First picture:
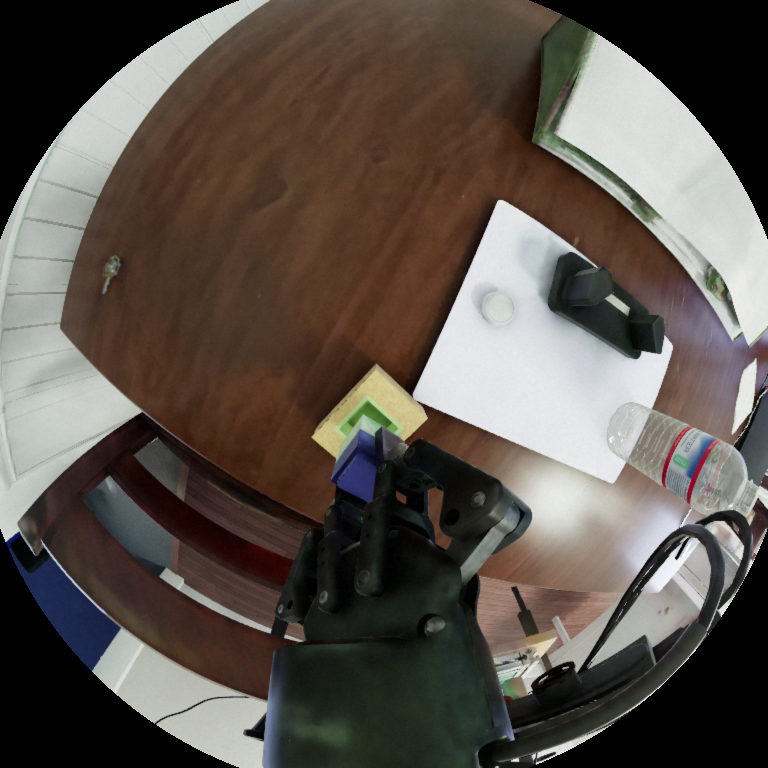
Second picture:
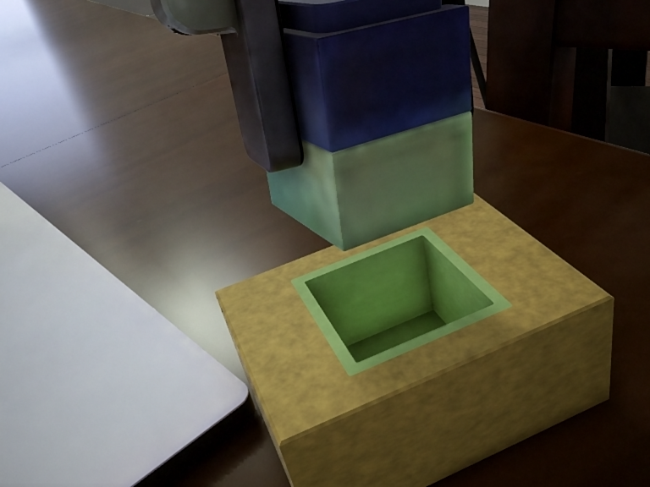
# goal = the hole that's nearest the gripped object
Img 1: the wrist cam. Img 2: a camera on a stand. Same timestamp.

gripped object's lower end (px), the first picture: (370, 441)
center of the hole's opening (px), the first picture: (368, 429)
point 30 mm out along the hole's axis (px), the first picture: (366, 444)
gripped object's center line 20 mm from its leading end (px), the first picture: (368, 458)
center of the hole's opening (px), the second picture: (393, 292)
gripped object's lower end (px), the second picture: (368, 204)
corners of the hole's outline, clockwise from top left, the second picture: (304, 281), (422, 234), (494, 303), (356, 363)
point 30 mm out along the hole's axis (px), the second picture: (372, 181)
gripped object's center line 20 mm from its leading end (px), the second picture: (359, 113)
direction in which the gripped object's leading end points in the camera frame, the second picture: [0.12, 0.89, 0.44]
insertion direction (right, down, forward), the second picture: [0.20, 0.81, 0.55]
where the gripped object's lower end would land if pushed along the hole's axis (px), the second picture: (385, 290)
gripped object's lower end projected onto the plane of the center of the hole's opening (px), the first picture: (371, 429)
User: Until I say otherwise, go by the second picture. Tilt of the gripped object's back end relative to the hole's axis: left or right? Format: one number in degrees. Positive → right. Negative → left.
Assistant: 5
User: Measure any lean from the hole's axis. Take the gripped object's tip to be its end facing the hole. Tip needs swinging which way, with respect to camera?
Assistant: Away from the camera.
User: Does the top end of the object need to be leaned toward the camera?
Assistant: Yes
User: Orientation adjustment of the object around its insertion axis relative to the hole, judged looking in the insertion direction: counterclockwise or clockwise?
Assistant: clockwise
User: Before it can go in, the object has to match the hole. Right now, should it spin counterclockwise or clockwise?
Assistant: clockwise
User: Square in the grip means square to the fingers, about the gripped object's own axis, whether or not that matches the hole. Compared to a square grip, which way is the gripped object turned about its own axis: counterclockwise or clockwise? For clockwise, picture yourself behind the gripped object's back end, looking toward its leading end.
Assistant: counterclockwise
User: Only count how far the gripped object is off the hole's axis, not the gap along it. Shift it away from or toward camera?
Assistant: Toward
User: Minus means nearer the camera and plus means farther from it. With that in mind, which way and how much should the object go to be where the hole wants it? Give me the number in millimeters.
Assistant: -1.3 mm
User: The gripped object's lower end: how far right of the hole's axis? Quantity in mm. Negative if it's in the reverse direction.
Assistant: -1.8
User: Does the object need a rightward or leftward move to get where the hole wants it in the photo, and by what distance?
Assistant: Rightward, 1.8 mm
